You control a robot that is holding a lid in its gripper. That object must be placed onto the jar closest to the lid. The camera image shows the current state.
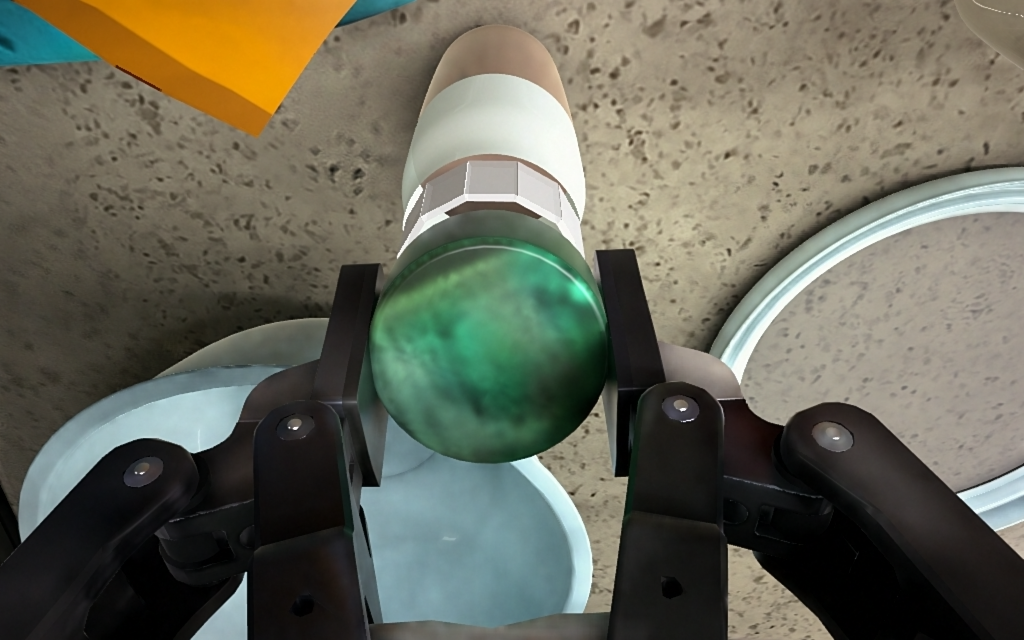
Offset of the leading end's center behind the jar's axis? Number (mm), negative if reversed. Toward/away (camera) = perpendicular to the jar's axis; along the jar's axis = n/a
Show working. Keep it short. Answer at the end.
Leading end at [491, 319], jar at [491, 277]
Gap along the axis ≈ 7.1 mm
Pushed straight on, it lands at [492, 297]
Its miss has a component of 20.4 px away from the viewer
Scale that way ≈ 4.33 px/mm
Offset = 20.4 / 4.33 = 4.7 mm
Answer: 4.7
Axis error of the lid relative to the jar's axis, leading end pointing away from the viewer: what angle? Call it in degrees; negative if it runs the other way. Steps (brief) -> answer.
If it were straight, the lid would be seen about 36° from end-on
It's seen about 22° from end-on
Its tail end leans 36 - 22 = 14° toward the viewer, so its leading end points away from the viewer
Answer: 14
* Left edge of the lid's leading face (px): [378, 314]
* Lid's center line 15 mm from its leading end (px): [489, 352]
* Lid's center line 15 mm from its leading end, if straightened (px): [489, 370]
